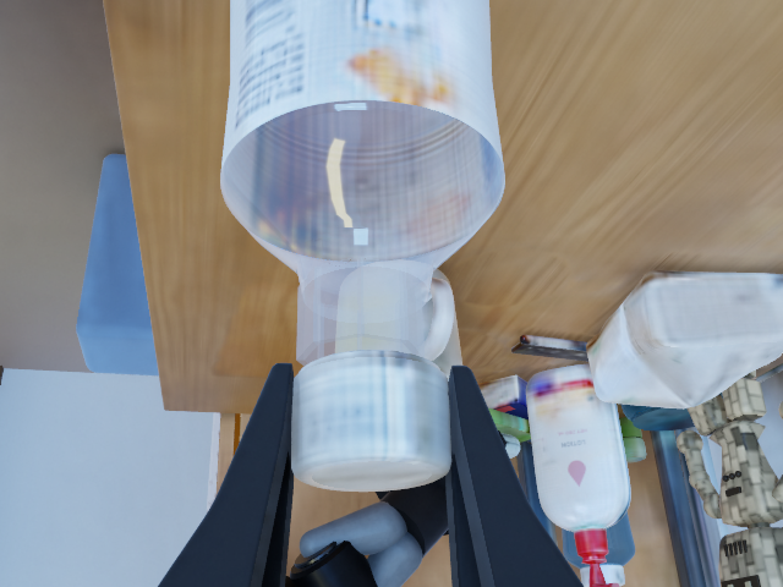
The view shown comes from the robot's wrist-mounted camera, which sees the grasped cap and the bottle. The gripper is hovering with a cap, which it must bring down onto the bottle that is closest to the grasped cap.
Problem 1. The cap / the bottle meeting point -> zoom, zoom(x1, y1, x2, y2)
zoom(200, 297, 490, 587)
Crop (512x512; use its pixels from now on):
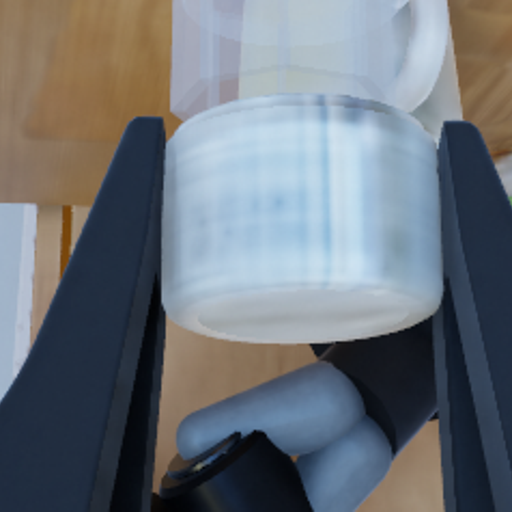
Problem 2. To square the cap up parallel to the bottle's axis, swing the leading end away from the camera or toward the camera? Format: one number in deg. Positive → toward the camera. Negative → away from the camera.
-1
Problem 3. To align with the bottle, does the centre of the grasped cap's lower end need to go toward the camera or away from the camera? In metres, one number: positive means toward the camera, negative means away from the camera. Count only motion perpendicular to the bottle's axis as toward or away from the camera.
0.002
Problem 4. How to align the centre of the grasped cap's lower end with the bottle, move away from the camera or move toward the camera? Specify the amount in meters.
toward, 0.002 m
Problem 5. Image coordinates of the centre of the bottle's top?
(283,109)
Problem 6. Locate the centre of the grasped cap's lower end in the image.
(299,136)
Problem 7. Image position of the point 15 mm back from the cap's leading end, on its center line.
(302,274)
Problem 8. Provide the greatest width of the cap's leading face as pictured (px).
252 px
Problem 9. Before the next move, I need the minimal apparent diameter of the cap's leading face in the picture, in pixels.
88 px
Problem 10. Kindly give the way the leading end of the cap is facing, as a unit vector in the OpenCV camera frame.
[-0.03, -0.90, 0.44]
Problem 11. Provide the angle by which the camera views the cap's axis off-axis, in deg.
70°
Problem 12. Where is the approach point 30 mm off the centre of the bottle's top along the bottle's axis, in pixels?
(287,397)
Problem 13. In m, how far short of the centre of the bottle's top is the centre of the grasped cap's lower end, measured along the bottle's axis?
0.002 m
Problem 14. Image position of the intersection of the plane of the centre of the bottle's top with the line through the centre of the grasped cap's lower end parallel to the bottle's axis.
(299,115)
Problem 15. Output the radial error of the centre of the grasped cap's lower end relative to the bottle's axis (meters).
0.002 m
